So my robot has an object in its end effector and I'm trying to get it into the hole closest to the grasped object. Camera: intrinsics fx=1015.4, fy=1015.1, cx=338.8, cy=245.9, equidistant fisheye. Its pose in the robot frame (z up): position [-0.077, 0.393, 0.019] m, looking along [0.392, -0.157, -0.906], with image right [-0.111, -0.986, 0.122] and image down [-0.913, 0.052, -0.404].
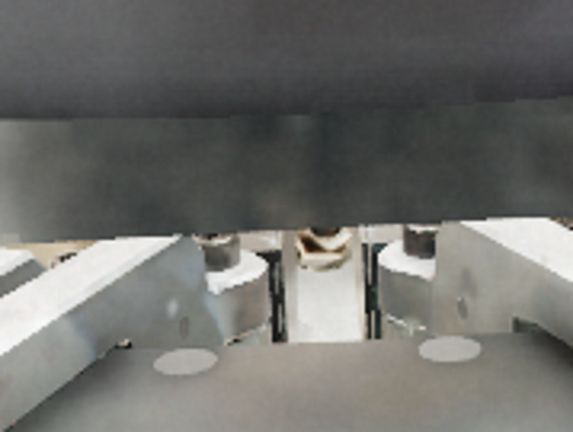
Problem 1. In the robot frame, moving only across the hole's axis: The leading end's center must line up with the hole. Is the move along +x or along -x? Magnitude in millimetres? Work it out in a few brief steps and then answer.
Move right ≈ 4.7 mm, along [-0.35, -0.94, 0.00]
Move farther from the camera ≈ -0.5 mm, along [0.94, -0.35, 0.00]
x: 4.7 × -0.35 + -0.5 × 0.94 = -2.1 mm
Answer: -x, 2.1 mm
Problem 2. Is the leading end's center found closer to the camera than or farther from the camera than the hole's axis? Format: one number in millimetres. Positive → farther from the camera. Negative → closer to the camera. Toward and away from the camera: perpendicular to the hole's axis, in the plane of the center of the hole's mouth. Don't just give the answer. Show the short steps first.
Leading end at (321, 230), hole at (332, 285)
Gap along the axis ≈ 20.6 mm
Pushed straight in, it lands at (309, 276)
Its miss has a component of 2.5 px farther from the camera
Scale that way ≈ 4.92 px/mm
Offset = 2.5 / 4.92 = 0.5 mm
Answer: 0.5
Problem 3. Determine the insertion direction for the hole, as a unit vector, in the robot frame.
[0.00, 0.00, -1.00]
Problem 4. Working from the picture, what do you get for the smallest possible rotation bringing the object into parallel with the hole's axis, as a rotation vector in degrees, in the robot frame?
[4, 16, 0]
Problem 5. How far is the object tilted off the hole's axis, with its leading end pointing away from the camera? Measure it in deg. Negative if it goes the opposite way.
16
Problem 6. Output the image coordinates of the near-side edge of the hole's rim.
(319, 330)
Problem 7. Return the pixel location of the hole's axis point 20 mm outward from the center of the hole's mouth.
(346, 241)
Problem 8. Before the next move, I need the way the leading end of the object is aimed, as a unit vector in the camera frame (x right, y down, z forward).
[-0.09, 0.13, 0.99]
